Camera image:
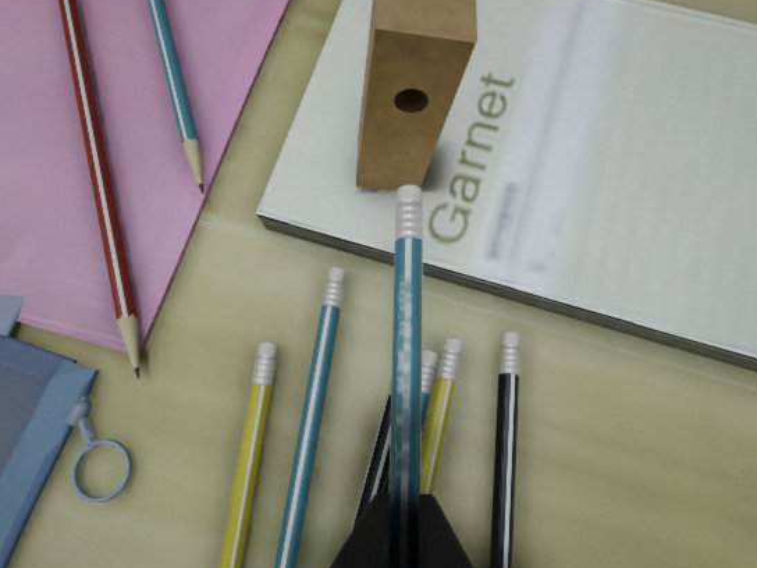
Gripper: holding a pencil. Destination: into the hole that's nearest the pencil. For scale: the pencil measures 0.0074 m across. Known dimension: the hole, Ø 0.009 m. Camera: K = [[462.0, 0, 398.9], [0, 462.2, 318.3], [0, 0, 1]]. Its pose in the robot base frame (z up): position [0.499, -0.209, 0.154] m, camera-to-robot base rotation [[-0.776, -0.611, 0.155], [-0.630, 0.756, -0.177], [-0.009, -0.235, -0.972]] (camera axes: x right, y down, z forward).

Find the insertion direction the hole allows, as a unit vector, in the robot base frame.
[0.62, -0.79, 0.00]
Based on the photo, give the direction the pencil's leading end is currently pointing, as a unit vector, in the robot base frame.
[0.61, -0.79, -0.01]
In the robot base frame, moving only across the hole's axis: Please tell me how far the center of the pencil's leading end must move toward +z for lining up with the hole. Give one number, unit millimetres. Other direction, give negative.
7
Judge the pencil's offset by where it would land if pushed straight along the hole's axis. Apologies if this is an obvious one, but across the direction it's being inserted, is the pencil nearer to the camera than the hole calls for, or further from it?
further
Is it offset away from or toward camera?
Away
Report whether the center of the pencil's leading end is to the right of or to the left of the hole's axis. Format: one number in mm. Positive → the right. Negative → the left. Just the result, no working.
0
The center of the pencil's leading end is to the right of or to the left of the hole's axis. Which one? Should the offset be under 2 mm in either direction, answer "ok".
ok
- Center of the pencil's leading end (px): (409, 189)
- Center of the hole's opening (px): (411, 101)
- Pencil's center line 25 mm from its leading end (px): (408, 278)
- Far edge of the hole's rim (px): (411, 112)
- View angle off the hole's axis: 51°
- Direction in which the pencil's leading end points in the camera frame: [0.02, -0.97, 0.24]
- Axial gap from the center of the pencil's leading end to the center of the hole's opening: 22 mm
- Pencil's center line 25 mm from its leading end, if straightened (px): (408, 278)
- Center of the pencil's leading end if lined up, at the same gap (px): (410, 176)
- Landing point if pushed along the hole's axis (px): (410, 117)
